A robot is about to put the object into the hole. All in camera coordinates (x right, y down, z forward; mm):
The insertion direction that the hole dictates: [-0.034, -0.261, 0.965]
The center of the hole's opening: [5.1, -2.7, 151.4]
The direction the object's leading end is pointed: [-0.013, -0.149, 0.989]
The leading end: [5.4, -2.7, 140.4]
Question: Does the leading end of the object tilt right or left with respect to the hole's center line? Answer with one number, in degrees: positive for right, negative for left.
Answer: 1
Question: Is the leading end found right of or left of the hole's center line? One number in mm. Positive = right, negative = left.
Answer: -0.1
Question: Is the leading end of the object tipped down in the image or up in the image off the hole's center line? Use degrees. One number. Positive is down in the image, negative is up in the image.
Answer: 7
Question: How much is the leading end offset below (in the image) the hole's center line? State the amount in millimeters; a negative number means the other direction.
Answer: -2.9
